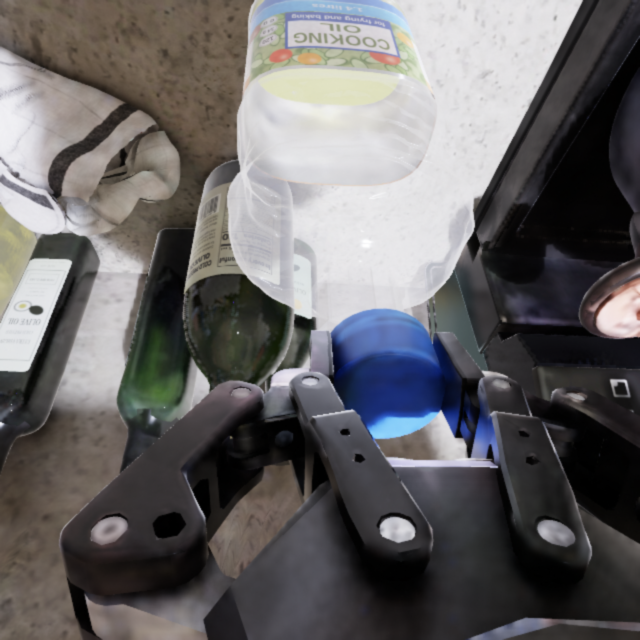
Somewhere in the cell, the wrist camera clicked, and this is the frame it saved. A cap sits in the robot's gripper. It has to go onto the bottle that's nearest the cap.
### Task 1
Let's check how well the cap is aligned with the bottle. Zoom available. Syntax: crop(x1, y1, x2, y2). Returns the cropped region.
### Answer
crop(270, 230, 490, 450)
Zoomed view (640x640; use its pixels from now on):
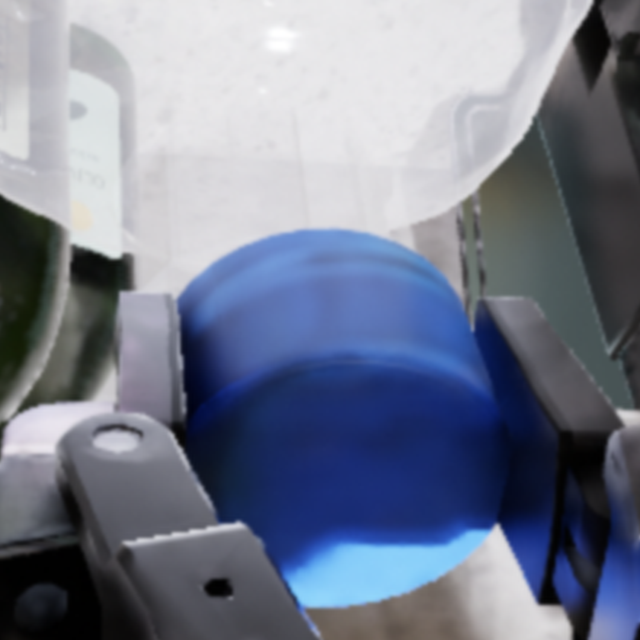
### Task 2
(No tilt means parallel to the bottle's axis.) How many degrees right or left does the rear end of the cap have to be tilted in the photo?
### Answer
2° left.
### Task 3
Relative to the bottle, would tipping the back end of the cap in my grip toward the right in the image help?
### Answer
No
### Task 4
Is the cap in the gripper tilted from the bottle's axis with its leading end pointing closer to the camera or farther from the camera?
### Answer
Farther
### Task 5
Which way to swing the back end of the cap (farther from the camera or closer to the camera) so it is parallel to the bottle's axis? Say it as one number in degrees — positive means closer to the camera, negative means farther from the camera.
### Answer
-19
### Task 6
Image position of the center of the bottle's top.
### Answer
(265, 312)
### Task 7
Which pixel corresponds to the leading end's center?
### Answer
(310, 353)
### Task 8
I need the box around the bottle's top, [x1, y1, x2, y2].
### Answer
[135, 234, 395, 378]
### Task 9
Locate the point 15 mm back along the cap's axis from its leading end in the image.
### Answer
(325, 429)
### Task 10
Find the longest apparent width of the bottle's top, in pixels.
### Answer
261
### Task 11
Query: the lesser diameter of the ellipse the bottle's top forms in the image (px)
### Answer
142
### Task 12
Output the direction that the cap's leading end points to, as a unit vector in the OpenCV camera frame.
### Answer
[-0.02, -0.58, 0.82]
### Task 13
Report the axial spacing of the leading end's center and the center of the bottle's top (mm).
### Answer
7.2
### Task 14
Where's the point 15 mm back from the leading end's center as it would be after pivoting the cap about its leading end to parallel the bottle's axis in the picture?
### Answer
(323, 453)
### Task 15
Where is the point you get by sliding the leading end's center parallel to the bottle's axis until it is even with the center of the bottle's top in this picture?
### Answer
(305, 308)
